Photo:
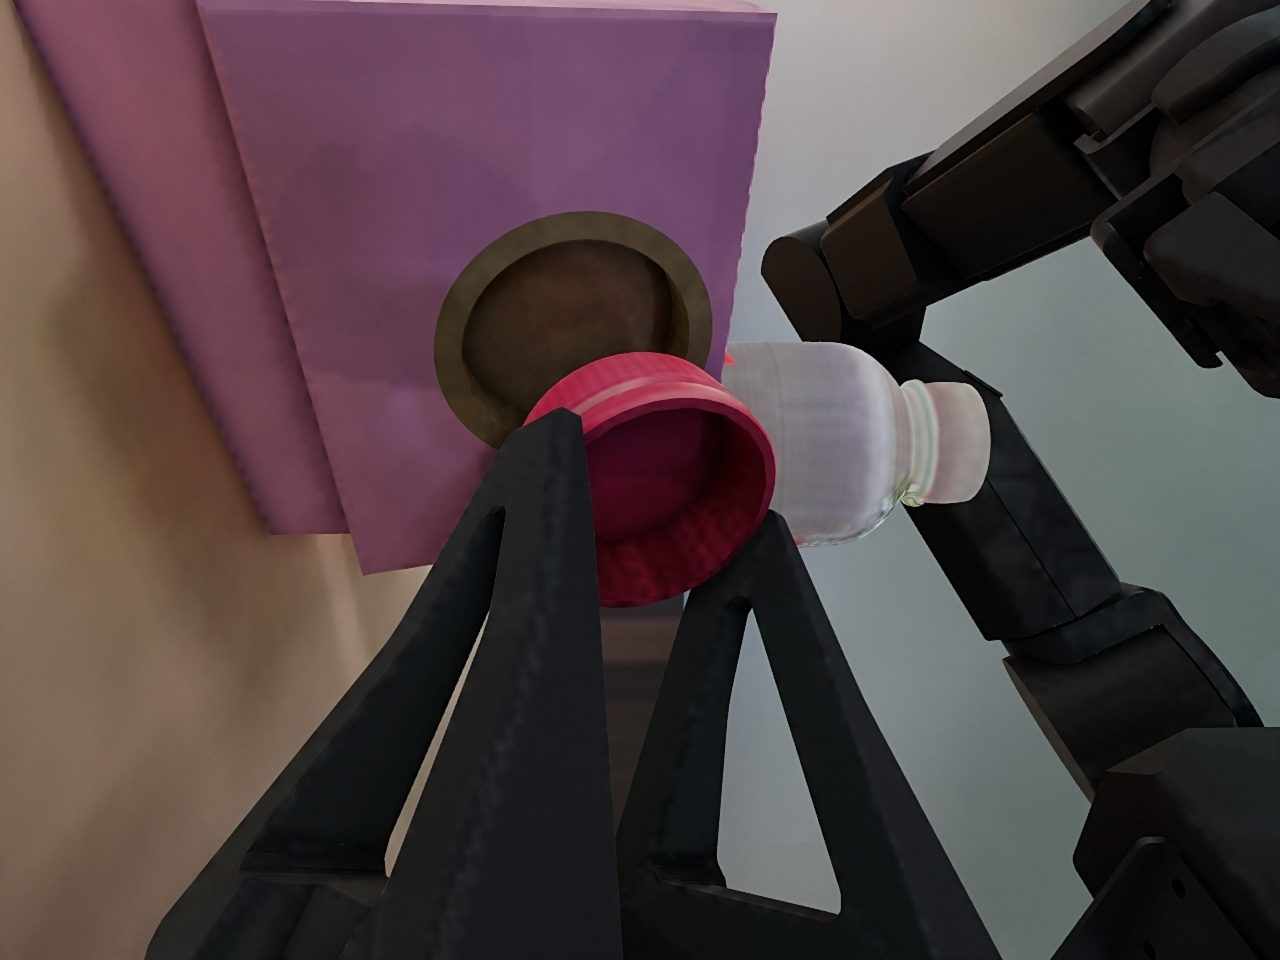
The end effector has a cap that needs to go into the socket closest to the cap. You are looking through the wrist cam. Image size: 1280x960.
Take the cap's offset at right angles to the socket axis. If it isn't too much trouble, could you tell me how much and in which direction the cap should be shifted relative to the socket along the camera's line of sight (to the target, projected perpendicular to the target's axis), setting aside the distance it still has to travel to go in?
10.4 mm toward the camera
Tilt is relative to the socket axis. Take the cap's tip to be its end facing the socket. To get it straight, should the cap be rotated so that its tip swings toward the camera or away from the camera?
Toward the camera
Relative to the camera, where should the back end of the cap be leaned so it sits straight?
Away from the camera
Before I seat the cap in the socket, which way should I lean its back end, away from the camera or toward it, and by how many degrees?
Away from the camera, by 2 degrees.
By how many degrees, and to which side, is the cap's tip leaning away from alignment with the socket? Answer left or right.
4 degrees, left
